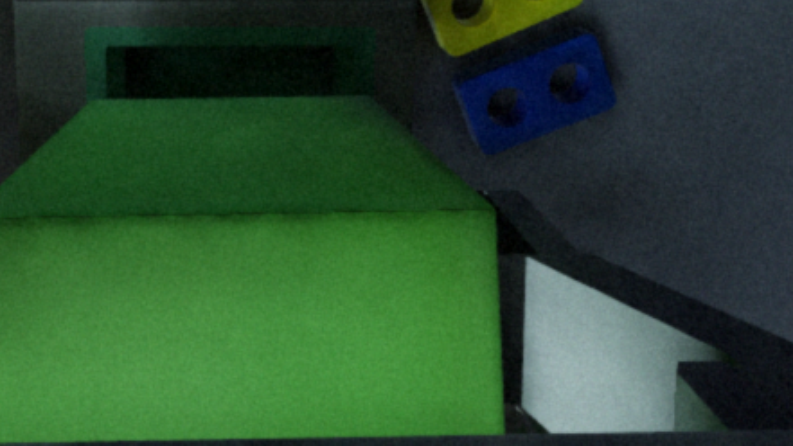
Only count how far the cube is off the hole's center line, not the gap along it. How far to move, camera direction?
3.8 mm toward the camera.

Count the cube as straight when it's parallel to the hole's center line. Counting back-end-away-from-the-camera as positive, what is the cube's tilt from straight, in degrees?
-11 degrees

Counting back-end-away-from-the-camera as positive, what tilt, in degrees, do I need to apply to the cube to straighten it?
11 degrees
